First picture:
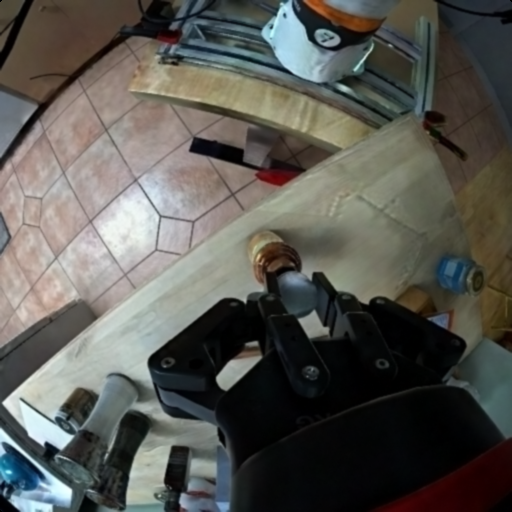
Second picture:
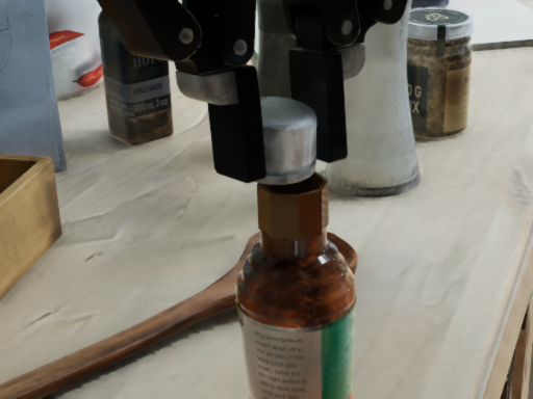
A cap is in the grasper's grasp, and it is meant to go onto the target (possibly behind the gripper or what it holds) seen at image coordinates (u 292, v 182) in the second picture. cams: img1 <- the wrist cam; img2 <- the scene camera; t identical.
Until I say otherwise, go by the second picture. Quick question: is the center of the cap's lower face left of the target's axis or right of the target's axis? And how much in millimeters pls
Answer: 6.7 mm left
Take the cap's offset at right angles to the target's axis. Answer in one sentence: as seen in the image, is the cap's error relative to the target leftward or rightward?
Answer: Its error is leftward.
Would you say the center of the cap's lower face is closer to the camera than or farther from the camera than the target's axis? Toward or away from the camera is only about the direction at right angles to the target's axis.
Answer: farther
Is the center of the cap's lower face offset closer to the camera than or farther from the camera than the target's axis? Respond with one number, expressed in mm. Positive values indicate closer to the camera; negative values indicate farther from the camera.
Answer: -3.7
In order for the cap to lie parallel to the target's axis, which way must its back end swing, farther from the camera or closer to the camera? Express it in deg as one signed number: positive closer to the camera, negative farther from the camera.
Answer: -4
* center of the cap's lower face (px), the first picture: (292, 291)
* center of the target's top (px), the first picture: (286, 280)
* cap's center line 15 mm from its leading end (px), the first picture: (296, 296)
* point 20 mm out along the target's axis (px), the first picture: (292, 289)
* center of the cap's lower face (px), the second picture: (272, 165)
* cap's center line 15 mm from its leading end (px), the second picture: (275, 125)
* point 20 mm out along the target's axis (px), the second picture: (291, 126)
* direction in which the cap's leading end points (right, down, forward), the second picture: [-0.06, 0.88, 0.47]
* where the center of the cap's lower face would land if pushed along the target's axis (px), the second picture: (272, 178)
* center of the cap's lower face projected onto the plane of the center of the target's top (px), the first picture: (290, 289)
